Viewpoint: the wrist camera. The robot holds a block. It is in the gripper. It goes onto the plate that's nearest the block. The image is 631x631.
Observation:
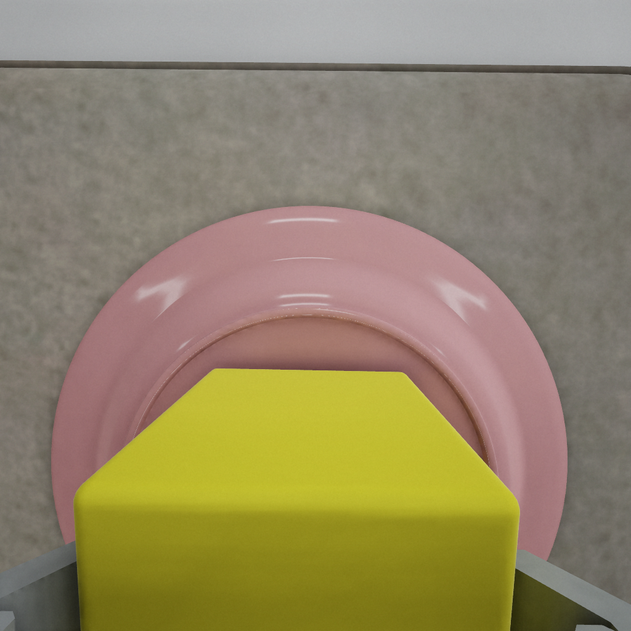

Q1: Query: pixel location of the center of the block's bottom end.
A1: (307, 463)
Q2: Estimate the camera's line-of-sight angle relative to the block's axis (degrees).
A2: 29°
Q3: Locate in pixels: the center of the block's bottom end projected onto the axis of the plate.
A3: (308, 504)
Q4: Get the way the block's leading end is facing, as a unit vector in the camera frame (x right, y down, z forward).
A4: [0.01, -0.11, 0.99]
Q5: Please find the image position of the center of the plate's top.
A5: (308, 496)
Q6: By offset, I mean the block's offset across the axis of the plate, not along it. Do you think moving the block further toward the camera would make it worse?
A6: Yes
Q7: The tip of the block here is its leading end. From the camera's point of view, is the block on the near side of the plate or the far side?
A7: The near side.
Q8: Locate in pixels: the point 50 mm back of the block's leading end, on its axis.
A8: (298, 613)
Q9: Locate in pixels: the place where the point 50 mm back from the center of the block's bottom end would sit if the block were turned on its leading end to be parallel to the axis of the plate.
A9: (299, 593)
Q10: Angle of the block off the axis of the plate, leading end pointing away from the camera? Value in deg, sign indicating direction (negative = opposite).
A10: -4
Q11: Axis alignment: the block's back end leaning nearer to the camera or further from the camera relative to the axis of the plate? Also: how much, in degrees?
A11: further, 4°
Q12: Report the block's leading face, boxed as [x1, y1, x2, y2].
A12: [211, 367, 405, 554]
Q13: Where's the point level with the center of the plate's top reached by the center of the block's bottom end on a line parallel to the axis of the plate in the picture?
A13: (307, 456)
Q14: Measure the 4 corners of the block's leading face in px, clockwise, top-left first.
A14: (211, 367), (405, 371), (397, 554), (214, 550)
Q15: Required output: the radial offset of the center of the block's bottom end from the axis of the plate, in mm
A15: 13.1 mm
